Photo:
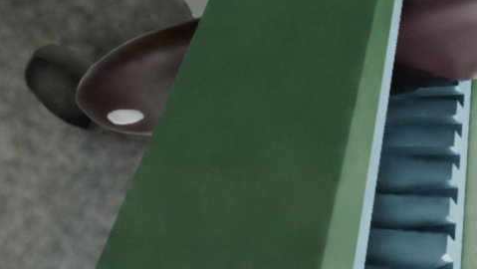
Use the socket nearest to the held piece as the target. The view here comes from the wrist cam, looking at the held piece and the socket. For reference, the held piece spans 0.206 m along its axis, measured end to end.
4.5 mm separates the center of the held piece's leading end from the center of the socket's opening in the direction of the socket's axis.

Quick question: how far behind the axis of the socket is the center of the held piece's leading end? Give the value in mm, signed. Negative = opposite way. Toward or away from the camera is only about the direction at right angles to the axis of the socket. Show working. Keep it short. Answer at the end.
Leading end at (88, 104), socket at (74, 87)
Gap along the axis ≈ 4.5 mm
Pushed straight in, it lands at (76, 108)
Its miss has a component of 2.9 px toward the viewer
Scale that way ≈ 5.43 px/mm
Offset = 2.9 / 5.43 = 0.5 mm
So: -0.5

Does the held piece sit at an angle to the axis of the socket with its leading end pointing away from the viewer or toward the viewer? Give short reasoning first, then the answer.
If it were straight, the held piece would be seen about 27° from end-on
It's seen about 46° from end-on
Its tail end leans 46 - 27 = 19° away from the viewer, so its leading end points toward the viewer
So: Toward

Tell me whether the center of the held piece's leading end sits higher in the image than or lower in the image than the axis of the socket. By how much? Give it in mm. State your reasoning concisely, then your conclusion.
Leading end at (88, 104), socket at (74, 87)
Gap along the axis ≈ 4.5 mm
Pushed straight in, it lands at (76, 108)
Its miss has a component of 20.3 px toward the bottom of the picture
Scale that way ≈ 5.97 px/mm
Offset = 20.3 / 5.97 = 3.4 mm
So: 3.4 mm lower
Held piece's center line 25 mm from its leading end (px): (211, 74)
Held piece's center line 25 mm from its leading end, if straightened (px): (171, 81)
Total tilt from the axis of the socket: 19 deg
